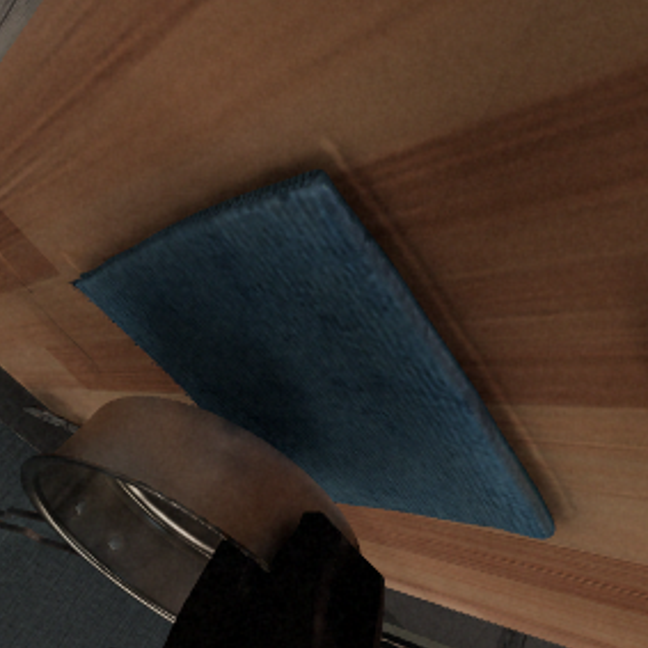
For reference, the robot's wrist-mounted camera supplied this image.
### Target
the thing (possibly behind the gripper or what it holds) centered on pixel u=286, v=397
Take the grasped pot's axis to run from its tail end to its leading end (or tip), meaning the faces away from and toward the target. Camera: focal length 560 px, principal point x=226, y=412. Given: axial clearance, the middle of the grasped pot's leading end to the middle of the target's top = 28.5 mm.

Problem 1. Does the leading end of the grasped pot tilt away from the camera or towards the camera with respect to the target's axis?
Away
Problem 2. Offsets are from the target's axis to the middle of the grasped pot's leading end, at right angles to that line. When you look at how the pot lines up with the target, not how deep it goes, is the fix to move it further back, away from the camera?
No
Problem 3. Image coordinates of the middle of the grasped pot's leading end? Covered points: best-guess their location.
x=222, y=498
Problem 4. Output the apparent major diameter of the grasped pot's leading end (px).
296
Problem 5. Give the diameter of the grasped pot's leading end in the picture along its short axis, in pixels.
124
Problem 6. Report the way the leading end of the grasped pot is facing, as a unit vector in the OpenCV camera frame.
[0.49, -0.70, 0.52]
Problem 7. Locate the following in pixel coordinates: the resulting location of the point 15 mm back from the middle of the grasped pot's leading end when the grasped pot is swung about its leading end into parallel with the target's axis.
x=195, y=540
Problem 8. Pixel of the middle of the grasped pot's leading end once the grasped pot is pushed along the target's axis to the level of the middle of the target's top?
x=269, y=425
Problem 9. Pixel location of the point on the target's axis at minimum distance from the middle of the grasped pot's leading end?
x=234, y=478
